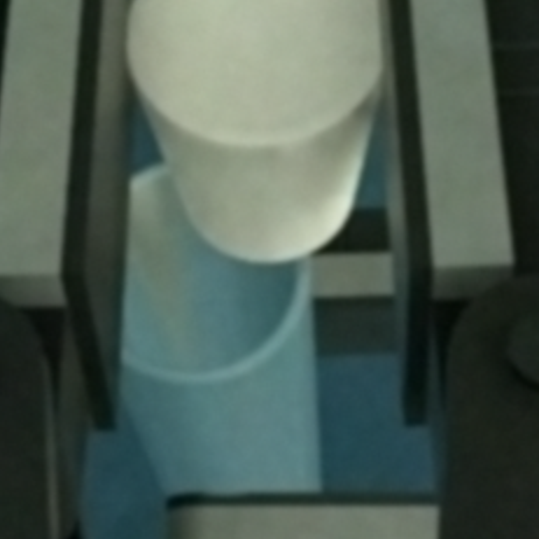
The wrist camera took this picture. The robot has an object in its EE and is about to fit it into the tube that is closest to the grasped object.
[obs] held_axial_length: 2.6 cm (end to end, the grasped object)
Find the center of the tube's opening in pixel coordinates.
(193, 265)
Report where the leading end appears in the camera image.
(267, 188)
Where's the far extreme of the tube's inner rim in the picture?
(178, 168)
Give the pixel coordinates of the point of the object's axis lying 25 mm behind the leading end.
(257, 37)
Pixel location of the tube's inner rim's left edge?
(90, 282)
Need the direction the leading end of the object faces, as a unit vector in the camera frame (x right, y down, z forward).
[0.06, 0.53, 0.84]
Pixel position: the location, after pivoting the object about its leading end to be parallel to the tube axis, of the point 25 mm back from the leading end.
(257, 85)
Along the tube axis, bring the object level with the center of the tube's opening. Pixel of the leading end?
(269, 206)
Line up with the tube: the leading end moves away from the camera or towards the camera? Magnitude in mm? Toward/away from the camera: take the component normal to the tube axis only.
Towards, 4.4 mm
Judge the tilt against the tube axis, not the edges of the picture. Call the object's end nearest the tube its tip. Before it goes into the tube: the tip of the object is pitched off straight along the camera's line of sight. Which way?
Toward the lens
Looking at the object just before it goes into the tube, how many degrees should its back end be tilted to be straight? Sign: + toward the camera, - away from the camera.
+9°
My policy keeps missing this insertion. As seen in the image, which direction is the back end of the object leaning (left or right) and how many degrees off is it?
Right, 2 degrees
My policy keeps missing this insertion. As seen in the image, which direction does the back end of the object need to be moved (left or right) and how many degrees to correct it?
Left, 2 degrees
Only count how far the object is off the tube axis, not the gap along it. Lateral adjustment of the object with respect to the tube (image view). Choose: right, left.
Left
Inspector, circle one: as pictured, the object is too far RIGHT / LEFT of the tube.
Right
